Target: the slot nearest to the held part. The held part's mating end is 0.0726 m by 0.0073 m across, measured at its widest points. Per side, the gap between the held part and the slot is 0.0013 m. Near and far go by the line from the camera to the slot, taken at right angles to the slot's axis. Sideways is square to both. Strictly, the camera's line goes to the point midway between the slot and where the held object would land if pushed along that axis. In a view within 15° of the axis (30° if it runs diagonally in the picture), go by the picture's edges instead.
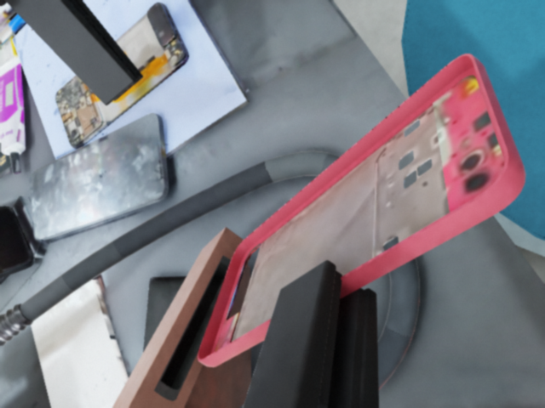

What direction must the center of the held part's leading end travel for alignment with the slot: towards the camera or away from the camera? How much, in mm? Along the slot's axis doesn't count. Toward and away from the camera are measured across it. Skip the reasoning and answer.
Towards, 4 mm
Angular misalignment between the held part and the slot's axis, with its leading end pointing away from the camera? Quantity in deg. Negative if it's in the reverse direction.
-1.3
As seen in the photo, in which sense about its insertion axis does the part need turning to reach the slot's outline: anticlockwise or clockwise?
clockwise
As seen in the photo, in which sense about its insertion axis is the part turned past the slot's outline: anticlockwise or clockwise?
anticlockwise
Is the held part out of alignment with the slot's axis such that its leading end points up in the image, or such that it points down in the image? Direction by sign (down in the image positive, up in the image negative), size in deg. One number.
0.0
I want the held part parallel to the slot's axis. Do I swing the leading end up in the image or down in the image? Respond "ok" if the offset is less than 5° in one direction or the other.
ok
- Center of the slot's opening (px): (202, 318)
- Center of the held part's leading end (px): (222, 302)
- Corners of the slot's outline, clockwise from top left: (220, 261), (234, 271), (178, 392), (160, 381)
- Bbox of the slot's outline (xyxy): [160, 261, 234, 392]
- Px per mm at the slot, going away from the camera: 1.7
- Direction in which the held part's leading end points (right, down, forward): [-0.58, 0.52, 0.63]
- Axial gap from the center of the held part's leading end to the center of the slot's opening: 17 mm
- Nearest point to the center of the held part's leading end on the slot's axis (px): (217, 307)
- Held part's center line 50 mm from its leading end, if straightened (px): (279, 261)
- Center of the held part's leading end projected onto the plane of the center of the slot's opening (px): (207, 313)
